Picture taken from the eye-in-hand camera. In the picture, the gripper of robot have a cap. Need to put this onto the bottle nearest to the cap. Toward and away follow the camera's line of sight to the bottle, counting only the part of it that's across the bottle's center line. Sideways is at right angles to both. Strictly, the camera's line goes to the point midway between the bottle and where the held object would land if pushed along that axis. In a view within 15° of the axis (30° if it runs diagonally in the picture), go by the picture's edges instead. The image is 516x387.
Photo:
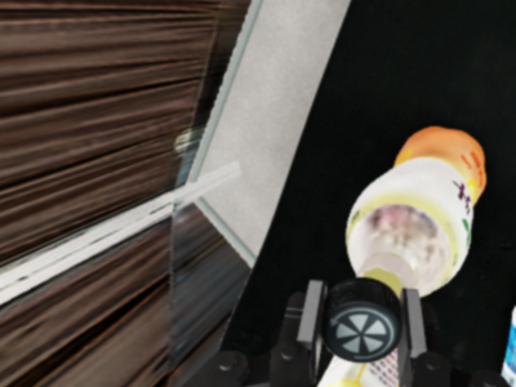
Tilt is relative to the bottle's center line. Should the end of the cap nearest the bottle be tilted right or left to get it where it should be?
right
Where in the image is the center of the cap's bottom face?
(362, 309)
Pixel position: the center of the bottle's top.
(380, 290)
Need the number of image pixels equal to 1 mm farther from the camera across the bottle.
1.9
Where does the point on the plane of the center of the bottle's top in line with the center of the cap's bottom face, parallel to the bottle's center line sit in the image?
(373, 289)
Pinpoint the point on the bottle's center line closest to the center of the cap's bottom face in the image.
(369, 310)
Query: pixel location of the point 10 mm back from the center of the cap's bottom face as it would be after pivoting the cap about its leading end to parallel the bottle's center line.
(354, 323)
